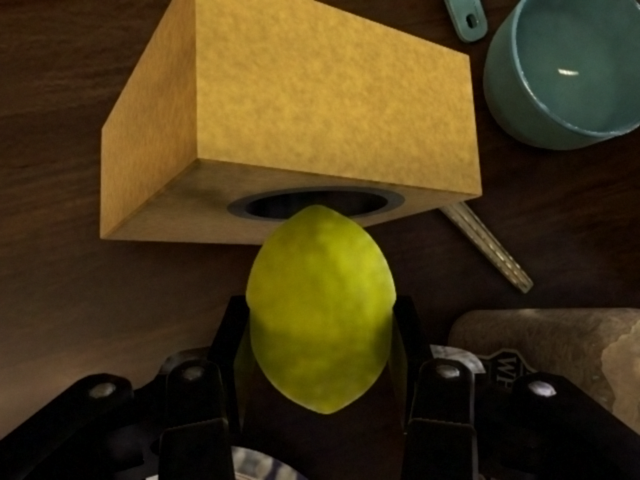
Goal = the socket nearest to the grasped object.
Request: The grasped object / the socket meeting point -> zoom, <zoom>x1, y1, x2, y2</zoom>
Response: <zoom>100, 60, 480, 440</zoom>
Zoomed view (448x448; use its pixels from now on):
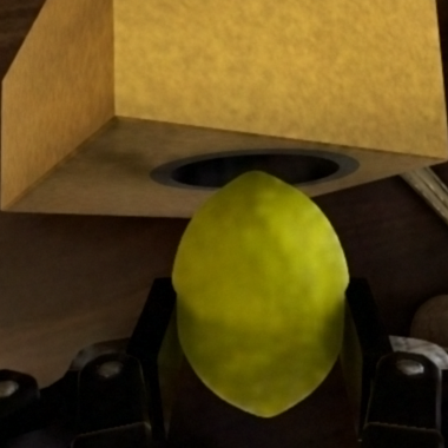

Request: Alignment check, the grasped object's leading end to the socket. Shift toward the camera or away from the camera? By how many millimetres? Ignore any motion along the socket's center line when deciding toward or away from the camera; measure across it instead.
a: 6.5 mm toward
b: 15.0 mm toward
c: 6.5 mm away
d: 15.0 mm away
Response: d

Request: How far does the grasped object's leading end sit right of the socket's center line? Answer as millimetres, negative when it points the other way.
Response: -0.1

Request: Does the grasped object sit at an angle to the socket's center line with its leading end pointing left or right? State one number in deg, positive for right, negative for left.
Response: 0

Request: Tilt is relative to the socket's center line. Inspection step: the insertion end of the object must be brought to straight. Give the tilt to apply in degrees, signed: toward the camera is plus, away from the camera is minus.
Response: -8°
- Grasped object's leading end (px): [254, 170]
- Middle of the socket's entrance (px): [254, 173]
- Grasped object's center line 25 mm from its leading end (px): [258, 265]
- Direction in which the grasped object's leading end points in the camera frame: [-0.05, -1.00, 0.00]
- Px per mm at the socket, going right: 3.5
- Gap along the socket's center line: 2.3 mm
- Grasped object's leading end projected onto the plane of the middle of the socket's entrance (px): [253, 162]
